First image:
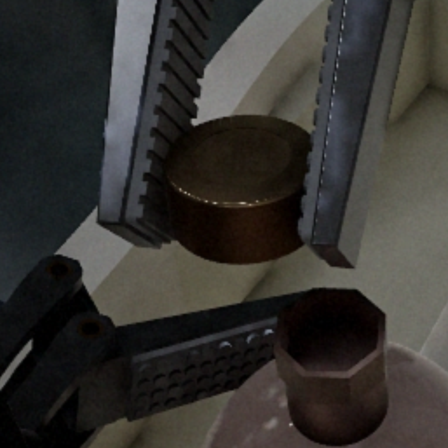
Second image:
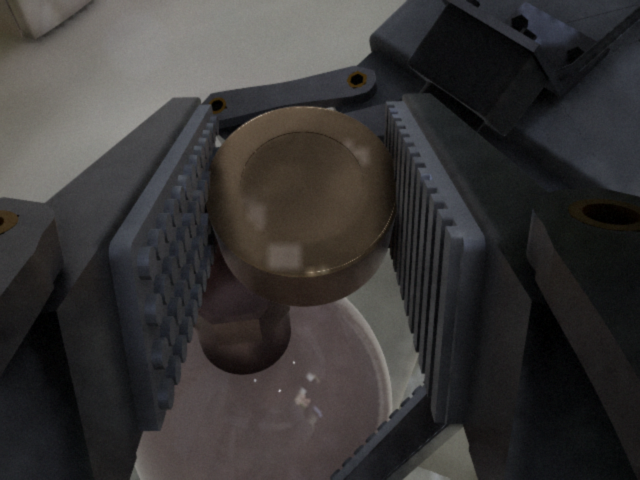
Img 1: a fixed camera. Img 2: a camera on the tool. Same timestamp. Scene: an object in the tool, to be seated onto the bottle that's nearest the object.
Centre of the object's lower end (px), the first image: [247, 217]
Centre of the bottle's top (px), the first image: [329, 331]
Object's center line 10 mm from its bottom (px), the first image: [243, 175]
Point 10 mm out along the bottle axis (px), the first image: [326, 301]
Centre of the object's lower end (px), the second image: [304, 226]
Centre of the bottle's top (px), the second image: [232, 274]
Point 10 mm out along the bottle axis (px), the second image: [226, 247]
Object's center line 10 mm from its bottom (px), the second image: [302, 198]
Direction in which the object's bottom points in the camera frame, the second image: [0.00, 0.41, 0.91]
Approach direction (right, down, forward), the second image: [0.01, 0.57, 0.82]
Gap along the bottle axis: 25.4 mm
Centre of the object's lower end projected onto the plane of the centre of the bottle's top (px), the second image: [308, 299]
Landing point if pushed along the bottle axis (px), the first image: [262, 298]

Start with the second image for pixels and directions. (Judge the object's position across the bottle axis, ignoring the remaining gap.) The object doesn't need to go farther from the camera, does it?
Yes, it does.

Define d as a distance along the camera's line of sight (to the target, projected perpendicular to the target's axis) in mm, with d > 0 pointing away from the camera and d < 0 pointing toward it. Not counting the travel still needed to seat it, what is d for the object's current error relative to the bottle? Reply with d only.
-8.6

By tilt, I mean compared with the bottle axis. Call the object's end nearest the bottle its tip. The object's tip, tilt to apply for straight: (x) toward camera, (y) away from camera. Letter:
x

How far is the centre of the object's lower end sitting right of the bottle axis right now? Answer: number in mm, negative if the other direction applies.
14.5

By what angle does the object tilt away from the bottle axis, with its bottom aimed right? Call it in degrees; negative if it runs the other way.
1
